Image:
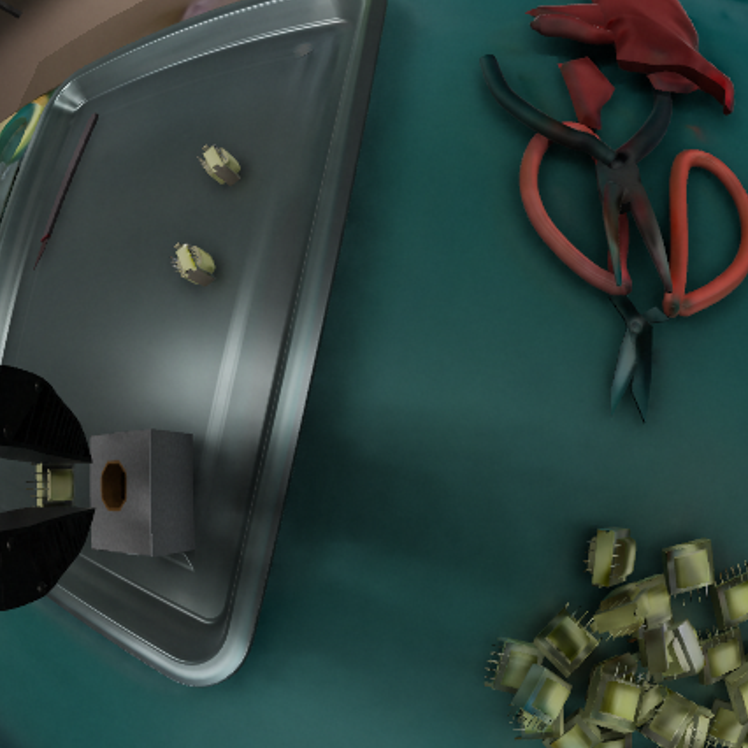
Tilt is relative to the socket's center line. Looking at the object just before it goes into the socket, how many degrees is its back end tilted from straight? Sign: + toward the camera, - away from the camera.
-12°
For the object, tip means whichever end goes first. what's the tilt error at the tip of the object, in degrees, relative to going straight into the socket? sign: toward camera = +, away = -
+12°
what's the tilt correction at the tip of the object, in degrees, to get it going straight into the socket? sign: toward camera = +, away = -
-12°
